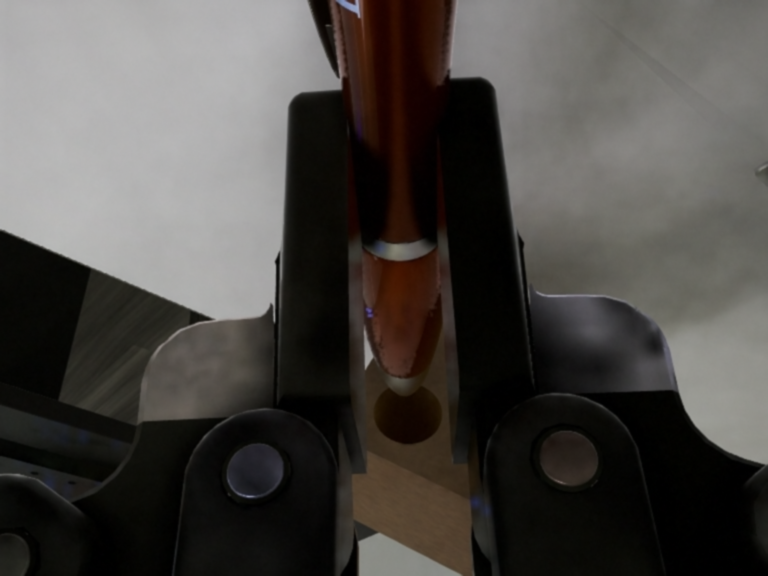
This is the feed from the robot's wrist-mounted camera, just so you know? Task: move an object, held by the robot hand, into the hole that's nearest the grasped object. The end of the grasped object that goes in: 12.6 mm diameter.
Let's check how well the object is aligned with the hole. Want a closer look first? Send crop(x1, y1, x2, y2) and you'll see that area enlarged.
crop(260, 150, 570, 460)
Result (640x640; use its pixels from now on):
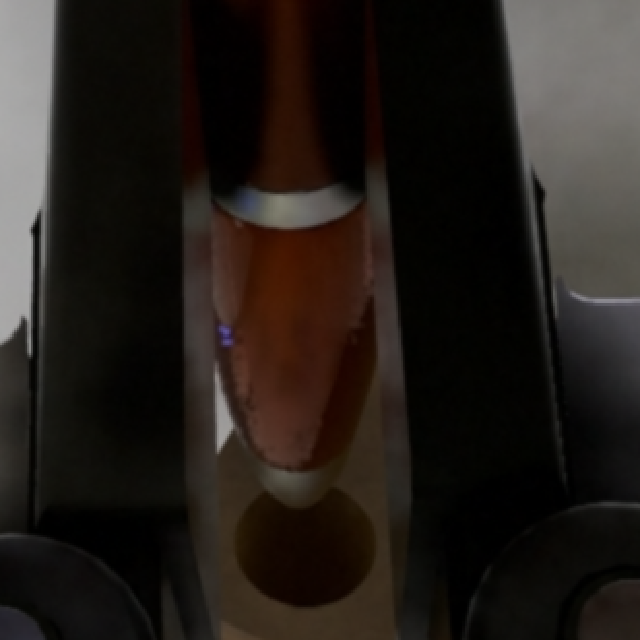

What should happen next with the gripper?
Tilt the object's tail end 7° away from the camera, pivoting on its leading end. Shift the object 1 mm right and 4 mm away from the camera. Then push it straight in.
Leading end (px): [298, 489]
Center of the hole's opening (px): [305, 542]
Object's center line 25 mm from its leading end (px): [293, 360]
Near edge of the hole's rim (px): [304, 607]
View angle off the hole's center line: 28°
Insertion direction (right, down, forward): [0.02, 0.60, 0.80]
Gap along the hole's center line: 17 mm
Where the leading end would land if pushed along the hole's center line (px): [297, 578]
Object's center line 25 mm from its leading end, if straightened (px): [300, 327]
